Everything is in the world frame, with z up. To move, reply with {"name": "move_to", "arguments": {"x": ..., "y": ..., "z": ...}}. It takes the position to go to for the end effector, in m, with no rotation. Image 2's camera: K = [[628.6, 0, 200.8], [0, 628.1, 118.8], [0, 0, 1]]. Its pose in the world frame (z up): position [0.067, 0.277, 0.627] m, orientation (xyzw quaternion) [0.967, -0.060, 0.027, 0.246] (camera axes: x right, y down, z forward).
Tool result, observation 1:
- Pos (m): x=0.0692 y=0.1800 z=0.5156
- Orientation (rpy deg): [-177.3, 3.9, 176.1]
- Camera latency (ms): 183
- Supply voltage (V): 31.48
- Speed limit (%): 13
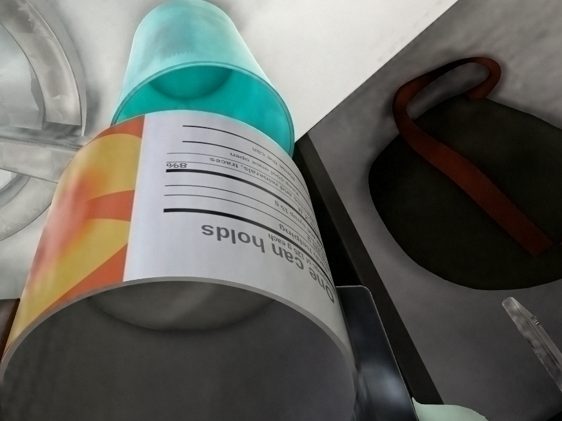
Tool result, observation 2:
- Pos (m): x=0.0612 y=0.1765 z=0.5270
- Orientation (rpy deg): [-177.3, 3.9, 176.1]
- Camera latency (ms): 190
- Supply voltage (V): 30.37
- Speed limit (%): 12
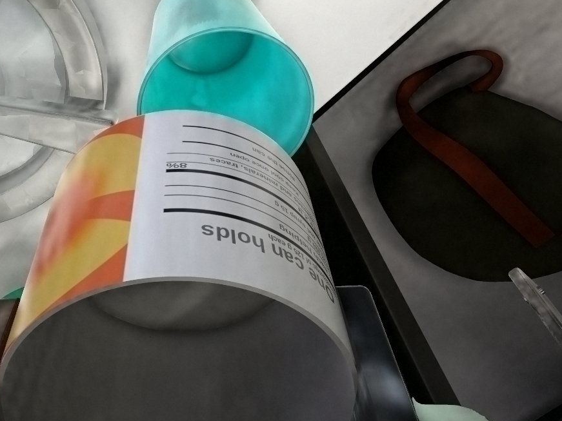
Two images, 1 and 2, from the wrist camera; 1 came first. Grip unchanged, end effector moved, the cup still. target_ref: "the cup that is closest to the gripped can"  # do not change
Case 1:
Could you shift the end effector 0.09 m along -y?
{"name": "move_to", "arguments": {"x": 0.0612, "y": 0.0865, "z": 0.5270}}
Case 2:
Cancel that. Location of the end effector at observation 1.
x=0.0692 y=0.1800 z=0.5156
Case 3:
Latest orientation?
[-177.3, 3.9, 176.1]
